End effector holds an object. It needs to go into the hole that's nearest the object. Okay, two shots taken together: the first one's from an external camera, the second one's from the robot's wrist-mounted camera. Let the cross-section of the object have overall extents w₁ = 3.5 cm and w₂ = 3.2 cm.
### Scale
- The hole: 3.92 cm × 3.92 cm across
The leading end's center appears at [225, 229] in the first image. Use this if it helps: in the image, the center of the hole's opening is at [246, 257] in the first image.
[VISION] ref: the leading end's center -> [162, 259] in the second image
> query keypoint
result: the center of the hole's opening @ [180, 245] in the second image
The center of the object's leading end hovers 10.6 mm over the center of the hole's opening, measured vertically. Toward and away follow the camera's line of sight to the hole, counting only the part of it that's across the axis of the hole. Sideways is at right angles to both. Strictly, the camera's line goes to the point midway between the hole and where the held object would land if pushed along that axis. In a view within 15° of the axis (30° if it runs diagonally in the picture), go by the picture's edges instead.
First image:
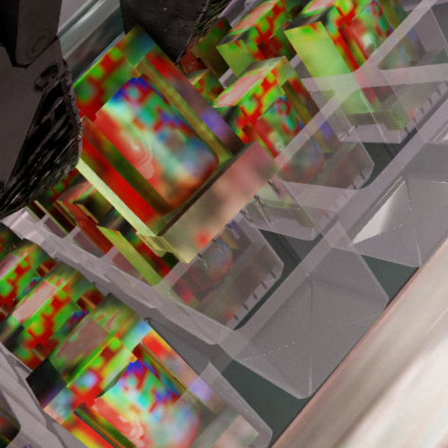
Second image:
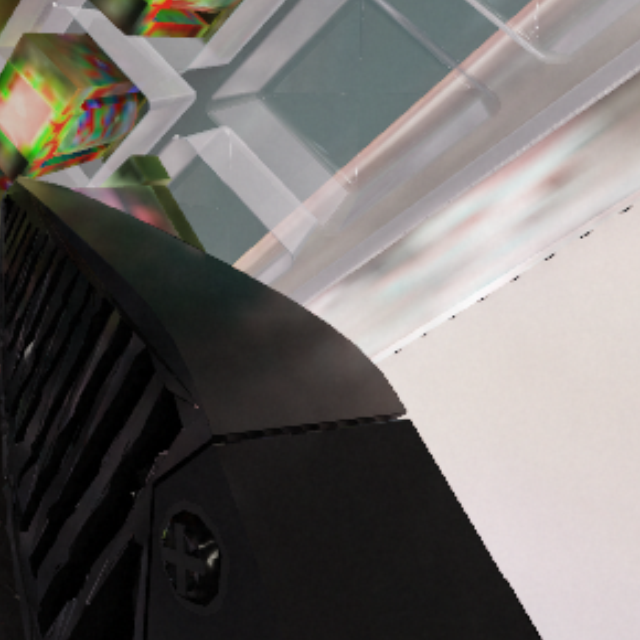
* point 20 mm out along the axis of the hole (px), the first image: [203, 205]
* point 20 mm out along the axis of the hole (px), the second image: [140, 274]
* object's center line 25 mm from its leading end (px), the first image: [160, 160]
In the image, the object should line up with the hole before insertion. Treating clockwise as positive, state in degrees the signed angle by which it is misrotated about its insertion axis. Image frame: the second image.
+4°
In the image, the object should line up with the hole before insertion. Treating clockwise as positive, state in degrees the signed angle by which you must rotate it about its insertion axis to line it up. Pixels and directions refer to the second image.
-4°
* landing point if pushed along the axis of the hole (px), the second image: [182, 245]
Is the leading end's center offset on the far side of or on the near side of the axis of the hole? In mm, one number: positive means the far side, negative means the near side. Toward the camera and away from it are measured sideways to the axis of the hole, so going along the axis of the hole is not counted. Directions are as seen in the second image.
-0.5
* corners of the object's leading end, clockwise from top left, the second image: [99, 232], [166, 171], [240, 293], [158, 347]
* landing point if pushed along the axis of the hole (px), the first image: [247, 256]
